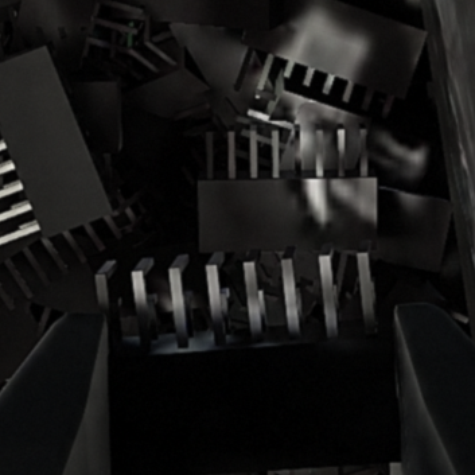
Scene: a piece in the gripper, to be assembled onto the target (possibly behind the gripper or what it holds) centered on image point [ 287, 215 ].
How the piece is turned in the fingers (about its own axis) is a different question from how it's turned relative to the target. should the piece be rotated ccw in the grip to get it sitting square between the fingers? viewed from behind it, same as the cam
no

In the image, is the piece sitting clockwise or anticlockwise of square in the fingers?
anticlockwise

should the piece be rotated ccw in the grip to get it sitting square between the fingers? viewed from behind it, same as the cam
no

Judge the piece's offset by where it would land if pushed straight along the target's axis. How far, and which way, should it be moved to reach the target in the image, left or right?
3.6 mm right

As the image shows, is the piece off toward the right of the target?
No

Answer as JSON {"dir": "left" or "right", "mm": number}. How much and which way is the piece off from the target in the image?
{"dir": "left", "mm": 3.6}

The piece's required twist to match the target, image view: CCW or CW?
CW

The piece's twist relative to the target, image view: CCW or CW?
CCW

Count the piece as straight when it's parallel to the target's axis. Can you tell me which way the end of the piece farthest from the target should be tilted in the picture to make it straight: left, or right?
Right

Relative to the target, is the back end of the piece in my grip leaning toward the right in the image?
No

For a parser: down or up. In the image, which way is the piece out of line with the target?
up

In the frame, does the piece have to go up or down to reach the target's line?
It has to go down in the frame.
